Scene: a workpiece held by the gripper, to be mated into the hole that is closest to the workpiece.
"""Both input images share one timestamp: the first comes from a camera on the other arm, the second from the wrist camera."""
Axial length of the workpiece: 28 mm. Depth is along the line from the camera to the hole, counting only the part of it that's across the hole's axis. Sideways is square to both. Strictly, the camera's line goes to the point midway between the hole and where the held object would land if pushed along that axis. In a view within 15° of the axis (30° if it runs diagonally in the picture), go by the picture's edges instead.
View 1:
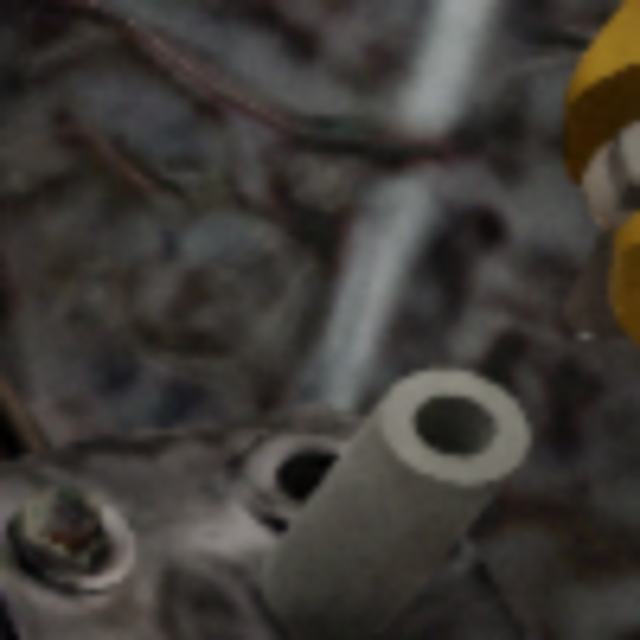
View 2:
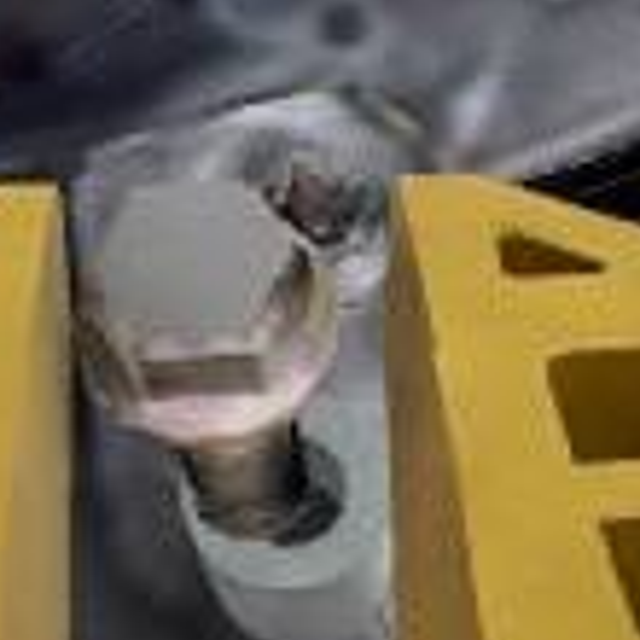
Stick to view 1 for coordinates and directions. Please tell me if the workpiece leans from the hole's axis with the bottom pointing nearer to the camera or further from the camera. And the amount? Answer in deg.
Can't tell exactly from this view: somewhere between 11° nearer and 18° further. I'd look again from closer, or from another side.

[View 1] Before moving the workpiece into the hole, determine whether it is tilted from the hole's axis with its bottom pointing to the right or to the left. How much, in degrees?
Hard to tell from this view: probably between 12° left and 16° right. I'd look again from closer, or from another side.

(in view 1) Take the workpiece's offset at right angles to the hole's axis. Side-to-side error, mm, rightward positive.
5 mm

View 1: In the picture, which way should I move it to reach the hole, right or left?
left
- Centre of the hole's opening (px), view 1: [454, 425]
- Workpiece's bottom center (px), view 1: [601, 317]
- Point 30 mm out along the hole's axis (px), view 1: [596, 243]
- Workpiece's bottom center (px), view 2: [251, 494]
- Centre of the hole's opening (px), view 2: [288, 488]
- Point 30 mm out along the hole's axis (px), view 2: [267, 375]
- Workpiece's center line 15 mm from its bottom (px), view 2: [225, 383]
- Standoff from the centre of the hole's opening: 20 mm
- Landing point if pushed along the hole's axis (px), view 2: [268, 554]
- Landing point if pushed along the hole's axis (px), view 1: [504, 438]

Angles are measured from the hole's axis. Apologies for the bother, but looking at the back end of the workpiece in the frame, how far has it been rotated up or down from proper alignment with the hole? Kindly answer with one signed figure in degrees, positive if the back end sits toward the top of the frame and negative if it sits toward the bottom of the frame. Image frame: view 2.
+12°

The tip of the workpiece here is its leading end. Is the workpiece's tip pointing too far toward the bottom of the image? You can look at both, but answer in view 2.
Yes

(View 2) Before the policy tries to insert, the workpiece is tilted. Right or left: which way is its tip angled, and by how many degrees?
Right, 2 degrees
